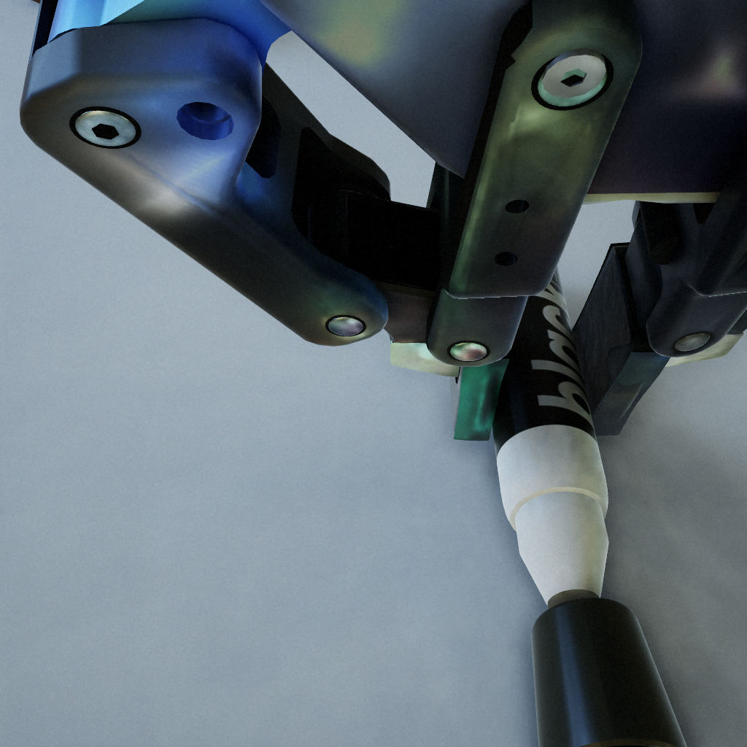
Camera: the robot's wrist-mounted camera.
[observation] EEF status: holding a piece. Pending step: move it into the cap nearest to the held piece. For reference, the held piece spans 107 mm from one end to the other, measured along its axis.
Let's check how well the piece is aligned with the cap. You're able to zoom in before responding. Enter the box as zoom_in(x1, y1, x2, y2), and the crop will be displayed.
zoom_in(367, 367, 747, 747)
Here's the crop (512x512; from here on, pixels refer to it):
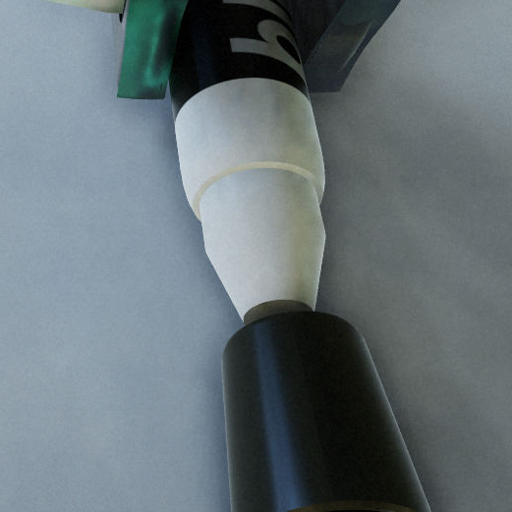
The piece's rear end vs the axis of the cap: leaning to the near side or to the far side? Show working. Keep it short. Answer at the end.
Leading end at (278, 317)
30 mm back along its center line: (241, 113)
If it were straight, that would be at (236, 126)
The difference has a component of 11.5 px to the near side
At about 5.06 px/mm, that's 11.5 / 5.06 = 2.3 mm
Its rear end leans asin(2.3 / 30) = 4° that way, so its leading end points to the far side
Answer: Near side
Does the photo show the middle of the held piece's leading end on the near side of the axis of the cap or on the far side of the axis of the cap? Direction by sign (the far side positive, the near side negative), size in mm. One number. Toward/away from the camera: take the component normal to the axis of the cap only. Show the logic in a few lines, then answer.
Leading end at (278, 317), cap at (291, 350)
Gap along the axis ≈ 3.1 mm
Pushed straight in, it lands at (283, 340)
Its miss has a component of 11.2 px to the near side
Scale that way ≈ 4.86 px/mm
Offset = 11.2 / 4.86 = 2.3 mm
Answer: -2.3
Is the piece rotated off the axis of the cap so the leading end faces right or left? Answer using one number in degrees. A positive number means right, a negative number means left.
-2
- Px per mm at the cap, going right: 8.9
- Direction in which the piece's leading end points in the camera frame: [0.00, 0.71, -0.70]
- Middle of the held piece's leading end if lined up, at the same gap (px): (286, 327)
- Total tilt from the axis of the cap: 5 deg
